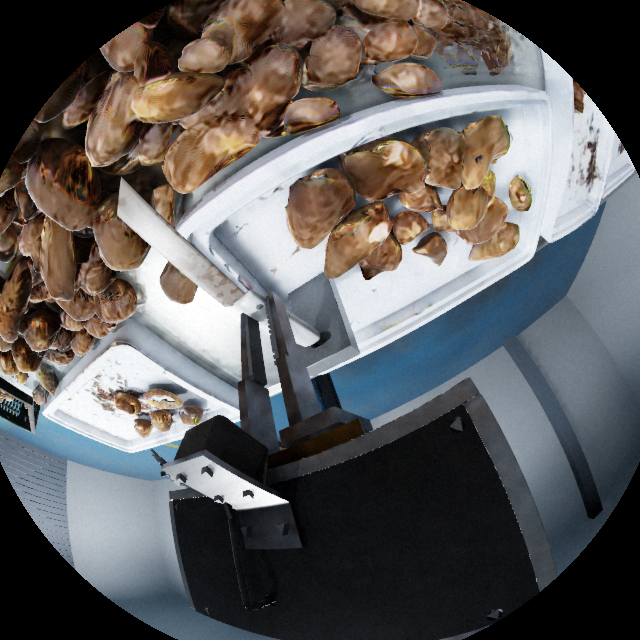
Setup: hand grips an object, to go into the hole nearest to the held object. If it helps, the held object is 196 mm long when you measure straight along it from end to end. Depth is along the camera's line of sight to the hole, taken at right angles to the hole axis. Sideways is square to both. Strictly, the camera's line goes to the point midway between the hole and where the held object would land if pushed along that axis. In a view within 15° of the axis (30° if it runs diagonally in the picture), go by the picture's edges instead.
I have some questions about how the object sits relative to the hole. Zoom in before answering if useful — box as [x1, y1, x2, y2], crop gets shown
[270, 290, 370, 390]
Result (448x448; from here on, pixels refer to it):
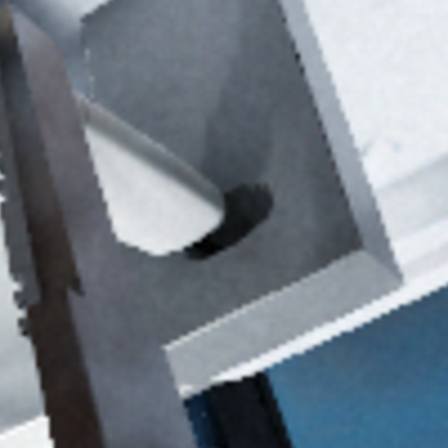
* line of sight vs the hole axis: 40 degrees
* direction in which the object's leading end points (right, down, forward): [0.44, 0.35, 0.82]
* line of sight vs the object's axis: 33 degrees
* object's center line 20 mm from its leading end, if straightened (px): (142, 189)

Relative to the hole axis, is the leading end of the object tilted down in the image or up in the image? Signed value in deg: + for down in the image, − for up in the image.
-2

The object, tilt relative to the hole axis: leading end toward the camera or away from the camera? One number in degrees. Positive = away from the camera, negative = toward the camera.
9
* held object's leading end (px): (197, 228)
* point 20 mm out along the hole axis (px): (174, 181)
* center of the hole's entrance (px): (226, 220)
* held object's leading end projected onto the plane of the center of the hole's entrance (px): (209, 237)
